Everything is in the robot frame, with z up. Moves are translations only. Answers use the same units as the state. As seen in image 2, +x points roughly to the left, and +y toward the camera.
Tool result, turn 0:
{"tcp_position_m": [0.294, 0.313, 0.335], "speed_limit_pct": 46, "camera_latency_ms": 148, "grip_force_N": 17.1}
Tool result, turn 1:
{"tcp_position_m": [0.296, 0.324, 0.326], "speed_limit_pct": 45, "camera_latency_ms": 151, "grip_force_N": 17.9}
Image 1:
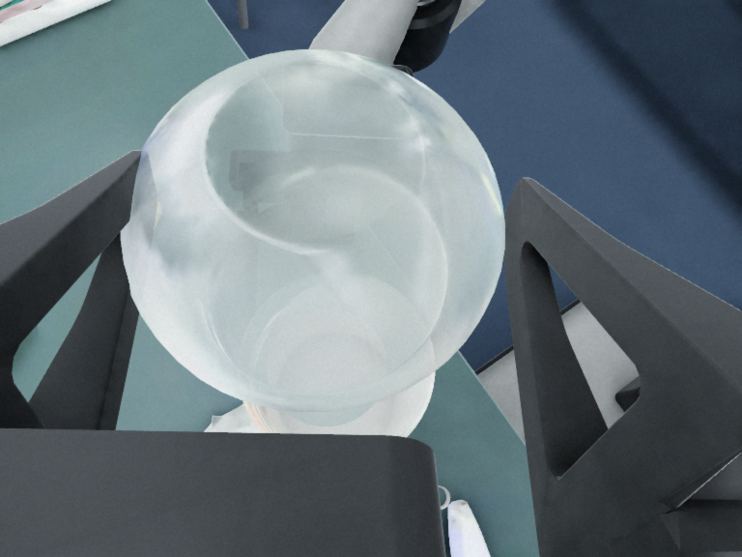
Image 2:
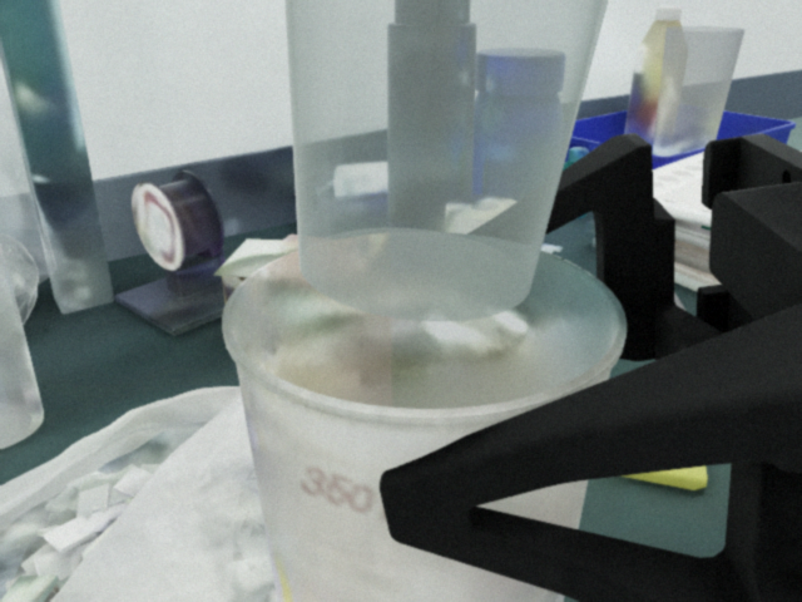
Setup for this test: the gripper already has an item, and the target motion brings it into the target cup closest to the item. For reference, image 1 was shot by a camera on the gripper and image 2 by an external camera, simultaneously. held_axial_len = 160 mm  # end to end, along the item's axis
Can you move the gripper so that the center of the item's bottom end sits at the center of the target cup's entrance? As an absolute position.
[0.294, 0.328, 0.320]
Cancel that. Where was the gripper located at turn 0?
[0.294, 0.313, 0.335]
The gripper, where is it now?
[0.296, 0.324, 0.326]
